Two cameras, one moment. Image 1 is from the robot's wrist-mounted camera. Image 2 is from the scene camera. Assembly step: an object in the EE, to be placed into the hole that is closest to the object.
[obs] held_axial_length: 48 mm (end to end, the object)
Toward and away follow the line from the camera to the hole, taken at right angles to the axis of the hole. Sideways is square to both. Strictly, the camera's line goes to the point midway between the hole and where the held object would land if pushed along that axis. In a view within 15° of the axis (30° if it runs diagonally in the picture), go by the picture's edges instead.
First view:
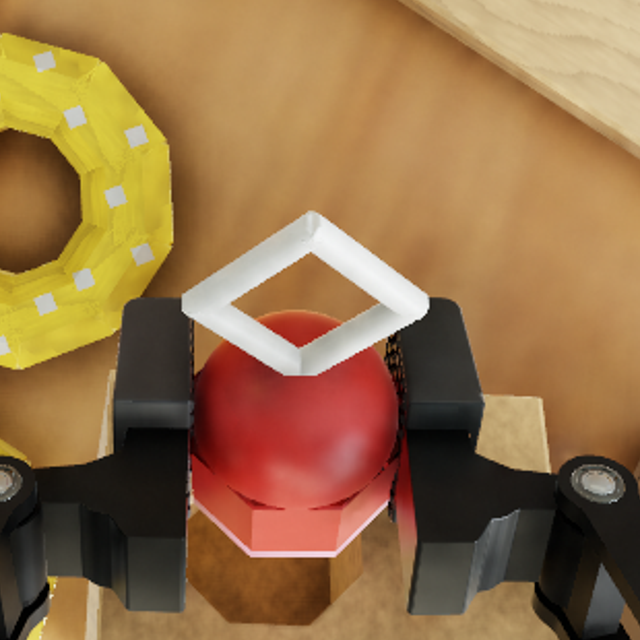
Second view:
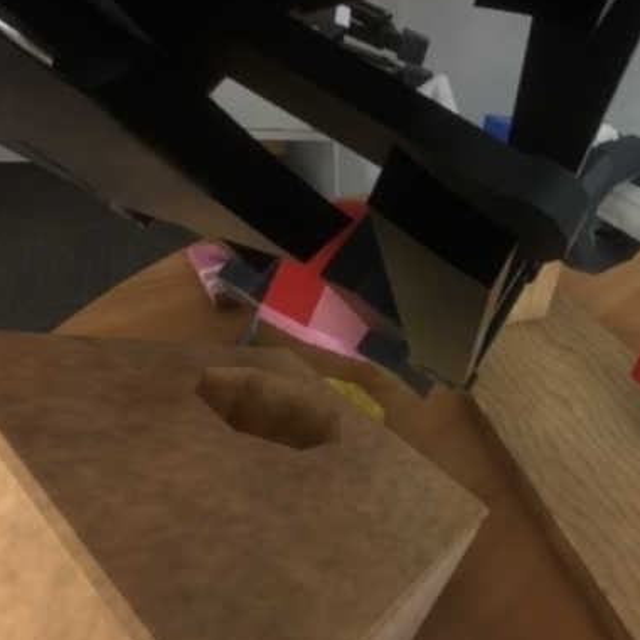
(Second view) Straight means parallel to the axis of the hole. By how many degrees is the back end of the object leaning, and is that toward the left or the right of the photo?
5°, toward the left.

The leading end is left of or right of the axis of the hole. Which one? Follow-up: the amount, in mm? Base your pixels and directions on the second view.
right, 1.8 mm

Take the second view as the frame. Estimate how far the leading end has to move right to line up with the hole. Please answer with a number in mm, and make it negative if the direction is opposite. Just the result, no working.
-1.8

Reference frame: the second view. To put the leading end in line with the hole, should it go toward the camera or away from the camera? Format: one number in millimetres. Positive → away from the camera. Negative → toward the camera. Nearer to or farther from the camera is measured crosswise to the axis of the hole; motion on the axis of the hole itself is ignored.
-1.6

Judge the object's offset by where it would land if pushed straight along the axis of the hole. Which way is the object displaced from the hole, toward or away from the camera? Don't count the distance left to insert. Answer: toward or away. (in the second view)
away

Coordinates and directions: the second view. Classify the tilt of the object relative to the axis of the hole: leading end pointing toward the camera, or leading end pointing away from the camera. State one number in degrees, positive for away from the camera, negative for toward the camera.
-6

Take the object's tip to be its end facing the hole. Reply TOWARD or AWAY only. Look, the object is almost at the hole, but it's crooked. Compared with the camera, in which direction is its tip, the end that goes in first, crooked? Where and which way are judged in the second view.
TOWARD

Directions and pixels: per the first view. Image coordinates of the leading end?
[290, 467]

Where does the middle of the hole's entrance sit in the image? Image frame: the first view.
[267, 530]

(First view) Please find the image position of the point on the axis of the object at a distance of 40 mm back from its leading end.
[307, 274]

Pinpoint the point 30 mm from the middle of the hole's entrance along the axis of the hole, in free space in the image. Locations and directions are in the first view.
[312, 423]

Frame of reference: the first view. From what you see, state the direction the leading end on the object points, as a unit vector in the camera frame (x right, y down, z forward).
[0.00, 0.56, 0.83]

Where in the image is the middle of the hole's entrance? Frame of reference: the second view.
[275, 404]

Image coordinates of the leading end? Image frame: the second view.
[326, 336]

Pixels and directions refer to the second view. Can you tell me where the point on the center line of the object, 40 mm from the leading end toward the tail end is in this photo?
[423, 121]

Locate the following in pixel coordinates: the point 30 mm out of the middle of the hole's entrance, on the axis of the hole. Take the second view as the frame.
[364, 246]

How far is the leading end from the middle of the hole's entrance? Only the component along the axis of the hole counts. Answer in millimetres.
13.6 mm

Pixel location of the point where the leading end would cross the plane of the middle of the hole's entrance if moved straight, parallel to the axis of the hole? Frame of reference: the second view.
[287, 404]

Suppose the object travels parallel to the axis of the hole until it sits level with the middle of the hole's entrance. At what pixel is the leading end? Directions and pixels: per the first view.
[271, 512]
